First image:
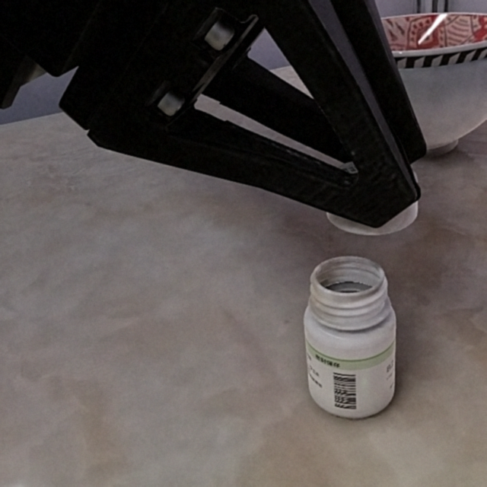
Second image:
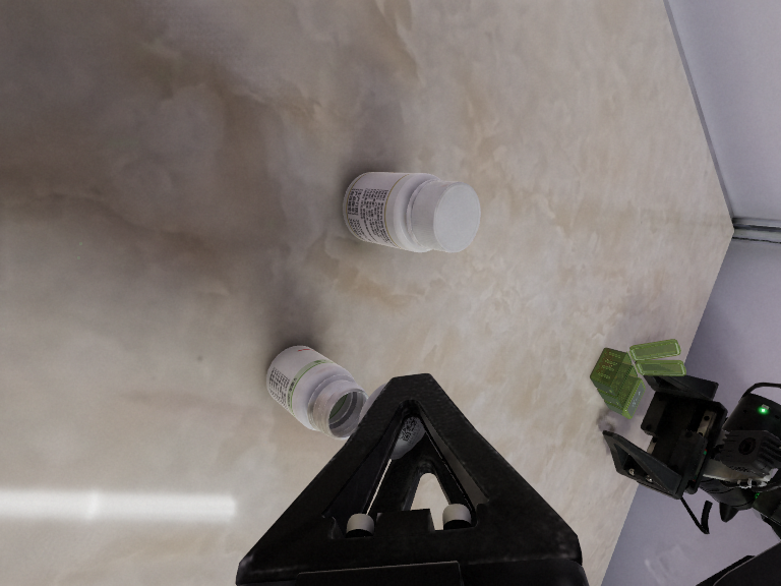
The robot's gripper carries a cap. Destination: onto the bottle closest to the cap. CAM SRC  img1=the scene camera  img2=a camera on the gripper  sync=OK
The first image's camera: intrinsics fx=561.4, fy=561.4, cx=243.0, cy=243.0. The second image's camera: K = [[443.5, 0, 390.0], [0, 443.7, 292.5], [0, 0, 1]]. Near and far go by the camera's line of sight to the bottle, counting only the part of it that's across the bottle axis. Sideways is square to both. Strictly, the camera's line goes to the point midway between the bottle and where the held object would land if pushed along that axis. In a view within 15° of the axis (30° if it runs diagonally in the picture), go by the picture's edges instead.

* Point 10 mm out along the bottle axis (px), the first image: [346, 246]
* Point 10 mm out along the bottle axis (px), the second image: [364, 425]
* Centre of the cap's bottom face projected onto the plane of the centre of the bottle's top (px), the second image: [356, 393]
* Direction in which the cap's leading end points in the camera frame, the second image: [-0.67, -0.26, 0.70]
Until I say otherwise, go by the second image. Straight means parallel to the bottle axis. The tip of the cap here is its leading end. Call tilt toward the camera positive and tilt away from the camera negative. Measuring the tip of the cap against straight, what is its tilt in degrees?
+4°
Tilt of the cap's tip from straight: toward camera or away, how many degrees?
Toward, 4°
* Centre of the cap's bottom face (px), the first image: [371, 211]
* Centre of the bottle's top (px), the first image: [347, 274]
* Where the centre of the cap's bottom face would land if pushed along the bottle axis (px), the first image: [371, 264]
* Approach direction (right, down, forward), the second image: [-0.64, -0.22, 0.74]
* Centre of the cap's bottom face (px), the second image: [385, 412]
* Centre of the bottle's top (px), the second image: [349, 414]
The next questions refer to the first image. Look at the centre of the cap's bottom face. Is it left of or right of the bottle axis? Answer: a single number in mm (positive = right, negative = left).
7.3
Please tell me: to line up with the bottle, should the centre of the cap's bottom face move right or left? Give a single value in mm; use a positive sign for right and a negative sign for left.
-7.3
